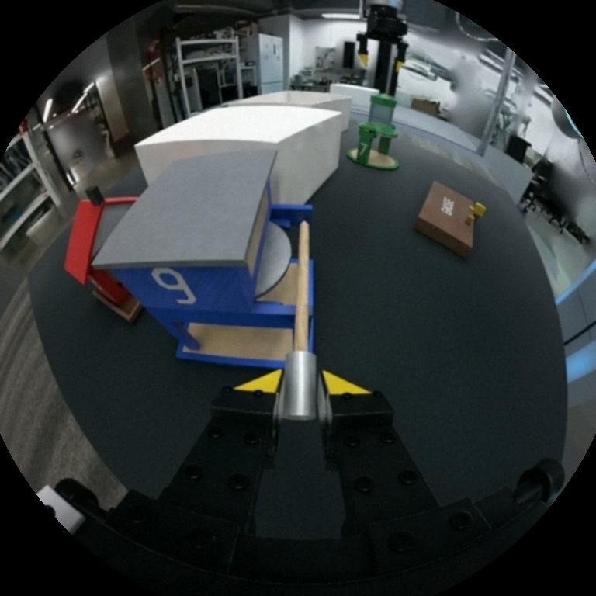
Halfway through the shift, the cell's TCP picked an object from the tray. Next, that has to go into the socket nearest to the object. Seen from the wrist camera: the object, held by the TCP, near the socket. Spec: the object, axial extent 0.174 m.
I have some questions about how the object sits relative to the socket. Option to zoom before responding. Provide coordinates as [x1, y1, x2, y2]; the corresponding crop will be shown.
[260, 180, 360, 280]
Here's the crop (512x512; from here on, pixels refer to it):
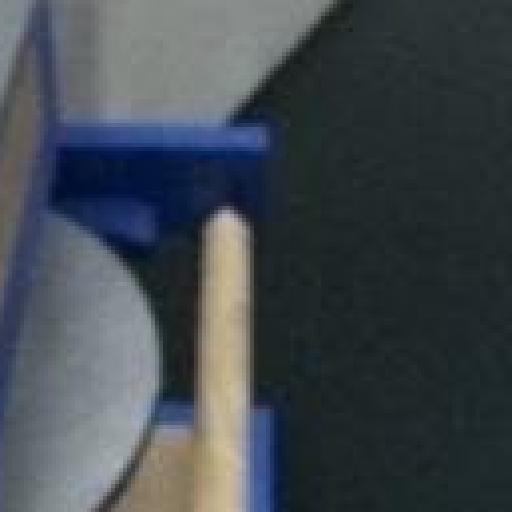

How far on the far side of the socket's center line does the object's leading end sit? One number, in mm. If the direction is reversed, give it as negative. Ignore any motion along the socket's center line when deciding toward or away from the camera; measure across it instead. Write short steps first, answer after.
Leading end at (227, 217), socket at (212, 191)
Gap along the axis ≈ 13.9 mm
Pushed straight in, it lands at (228, 175)
Its miss has a component of 17.0 px towards the camera
Scale that way ≈ 3.86 px/mm
Offset = 17.0 / 3.86 = 4.4 mm
=> -4.4

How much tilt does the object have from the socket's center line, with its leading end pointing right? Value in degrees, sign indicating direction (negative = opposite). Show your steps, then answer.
Leading end at (227, 217)
50 mm back along its center line: (223, 383)
If it were straight, that would be at (221, 409)
The difference has a component of 0.6 px right
At about 6.19 px/mm, that's 0.6 / 6.19 = 0.1 mm
Its rear end leans asin(0.1 / 50) = 0° that way
=> 0

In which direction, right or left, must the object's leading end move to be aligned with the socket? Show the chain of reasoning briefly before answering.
Leading end at (227, 217), socket at (212, 191)
Gap along the axis ≈ 13.9 mm
Pushed straight in, it lands at (228, 175)
Its miss has a component of 15.9 px right
Scale that way ≈ 4.95 px/mm
Offset = 15.9 / 4.95 = 3.2 mm
=> Left

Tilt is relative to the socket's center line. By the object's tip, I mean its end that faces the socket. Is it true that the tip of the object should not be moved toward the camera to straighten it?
No

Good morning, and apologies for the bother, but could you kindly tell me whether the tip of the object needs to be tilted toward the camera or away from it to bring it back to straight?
Toward

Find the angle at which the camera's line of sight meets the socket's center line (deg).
38

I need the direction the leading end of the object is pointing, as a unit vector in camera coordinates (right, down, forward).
[0.03, -0.78, 0.63]
